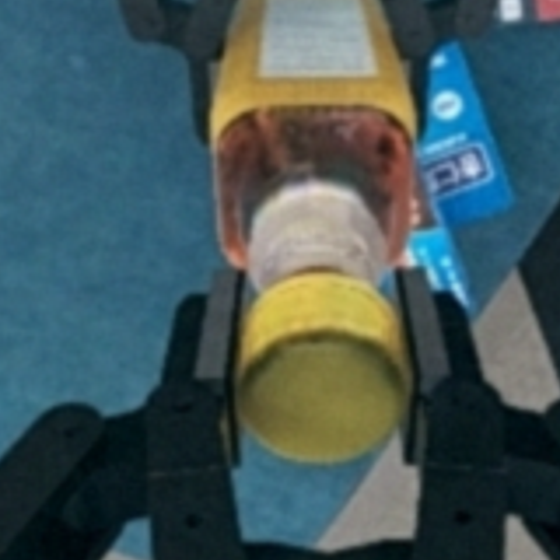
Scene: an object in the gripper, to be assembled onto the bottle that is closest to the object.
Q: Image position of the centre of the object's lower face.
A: [320, 336]
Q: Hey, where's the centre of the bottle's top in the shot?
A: [319, 307]
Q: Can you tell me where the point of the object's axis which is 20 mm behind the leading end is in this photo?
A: [322, 403]
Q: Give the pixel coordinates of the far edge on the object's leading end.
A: [322, 395]
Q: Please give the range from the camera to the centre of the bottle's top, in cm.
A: 19.3 cm
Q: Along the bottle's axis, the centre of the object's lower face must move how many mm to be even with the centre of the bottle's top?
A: 19.8 mm
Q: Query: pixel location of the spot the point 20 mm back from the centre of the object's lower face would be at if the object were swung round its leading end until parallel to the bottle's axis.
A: [322, 402]
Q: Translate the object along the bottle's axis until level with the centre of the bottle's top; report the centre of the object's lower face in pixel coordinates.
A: [318, 281]
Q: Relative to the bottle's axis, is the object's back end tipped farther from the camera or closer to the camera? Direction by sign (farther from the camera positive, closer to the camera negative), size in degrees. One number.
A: +1
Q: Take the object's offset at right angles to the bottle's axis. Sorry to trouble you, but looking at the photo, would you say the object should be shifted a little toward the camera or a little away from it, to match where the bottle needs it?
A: away
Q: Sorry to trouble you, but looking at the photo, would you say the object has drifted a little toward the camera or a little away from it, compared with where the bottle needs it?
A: toward
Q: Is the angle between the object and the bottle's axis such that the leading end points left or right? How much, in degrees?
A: 0°
